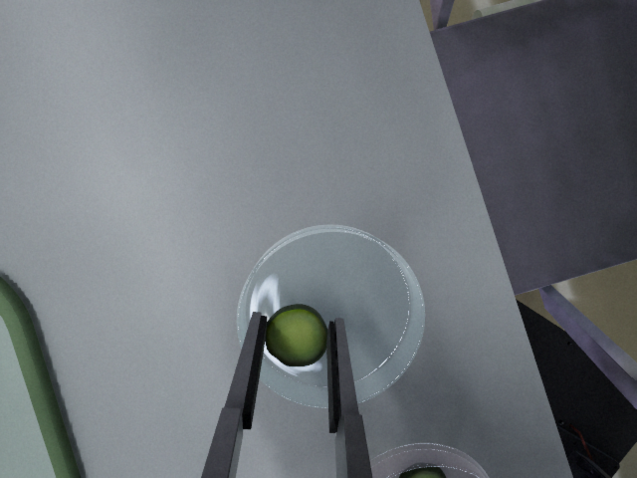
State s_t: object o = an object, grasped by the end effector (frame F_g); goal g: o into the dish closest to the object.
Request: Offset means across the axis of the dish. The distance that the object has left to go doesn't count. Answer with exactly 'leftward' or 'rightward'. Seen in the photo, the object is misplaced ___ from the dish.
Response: leftward
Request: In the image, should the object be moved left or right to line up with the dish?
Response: Right
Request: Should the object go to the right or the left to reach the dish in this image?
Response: The right
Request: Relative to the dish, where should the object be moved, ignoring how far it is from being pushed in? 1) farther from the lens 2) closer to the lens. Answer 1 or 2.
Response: 2
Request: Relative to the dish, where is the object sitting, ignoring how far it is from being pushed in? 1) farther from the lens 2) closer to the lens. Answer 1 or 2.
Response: 1
